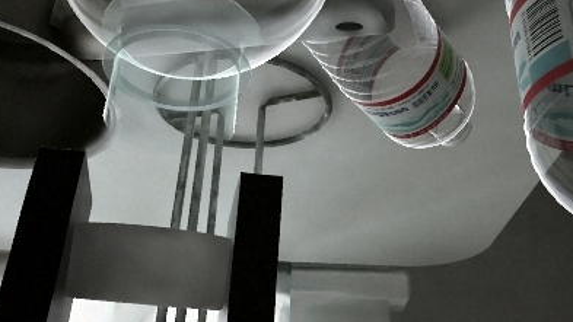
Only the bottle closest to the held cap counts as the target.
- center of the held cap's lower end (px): (154, 234)
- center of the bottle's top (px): (177, 74)
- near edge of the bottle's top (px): (183, 31)
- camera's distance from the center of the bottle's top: 13.5 cm
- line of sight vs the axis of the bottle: 57°
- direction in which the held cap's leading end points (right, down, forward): [0.08, -0.95, 0.29]
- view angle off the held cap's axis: 85°
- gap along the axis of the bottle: 32.1 mm
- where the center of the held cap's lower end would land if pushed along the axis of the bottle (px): (177, 74)

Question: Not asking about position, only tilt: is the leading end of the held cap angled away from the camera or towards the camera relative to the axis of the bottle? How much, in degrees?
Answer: 15° towards

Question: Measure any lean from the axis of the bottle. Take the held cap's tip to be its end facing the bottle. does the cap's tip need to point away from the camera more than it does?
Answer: yes
